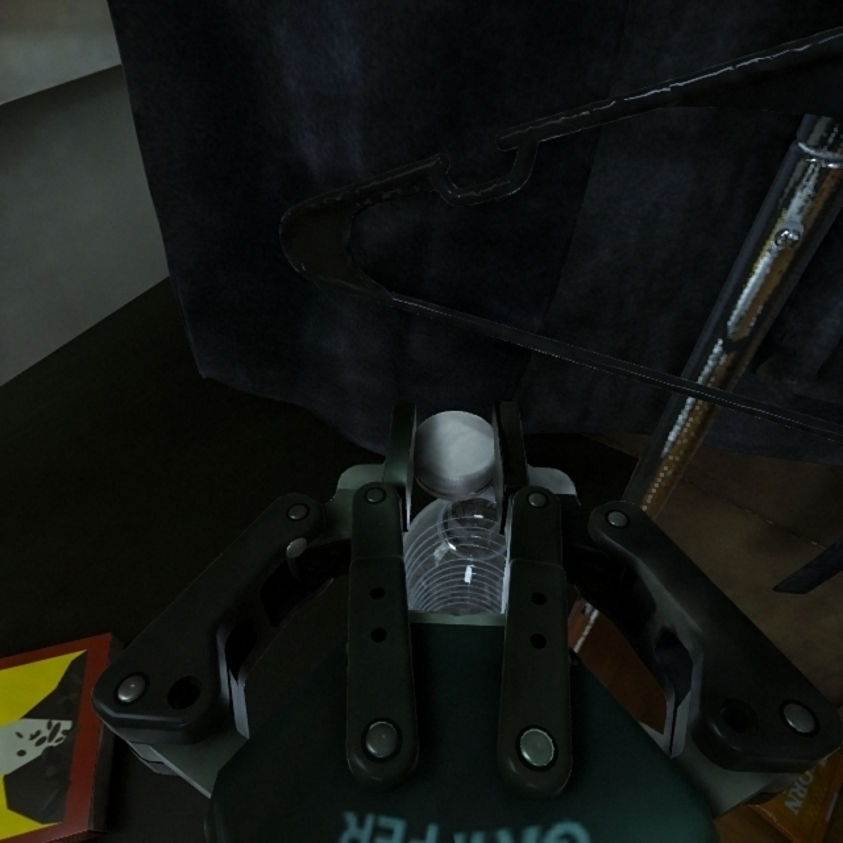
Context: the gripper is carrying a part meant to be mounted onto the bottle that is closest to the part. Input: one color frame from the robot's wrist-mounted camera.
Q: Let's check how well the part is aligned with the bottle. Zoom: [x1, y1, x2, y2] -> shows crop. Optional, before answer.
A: [380, 380, 560, 560]
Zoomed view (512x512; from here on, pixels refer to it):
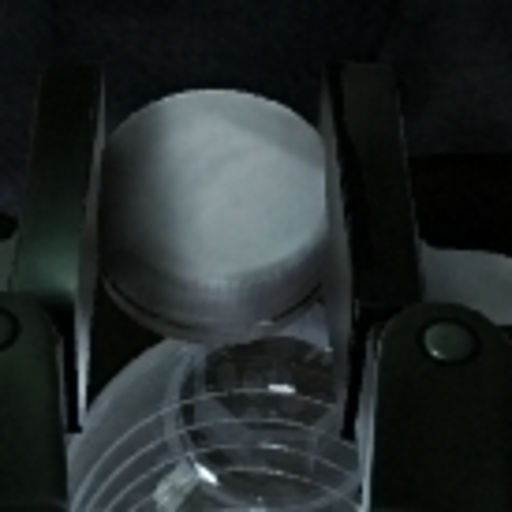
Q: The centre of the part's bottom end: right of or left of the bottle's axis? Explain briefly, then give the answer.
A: Lower end at (214, 241), bottle at (278, 364)
Gap along the axis ≈ 26.0 mm
Pushed straight on, it lands at (211, 358)
Its miss has a component of 67.3 px left
Scale that way ≈ 7.79 px/mm
Offset = 67.3 / 7.79 = 8.6 mm
Final answer: Left
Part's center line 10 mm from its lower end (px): (216, 189)
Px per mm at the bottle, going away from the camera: 6.7
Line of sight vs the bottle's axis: 31 degrees
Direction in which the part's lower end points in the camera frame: [0.03, 0.64, 0.76]
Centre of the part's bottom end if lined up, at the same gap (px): (289, 247)
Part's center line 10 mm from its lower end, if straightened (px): (216, 188)
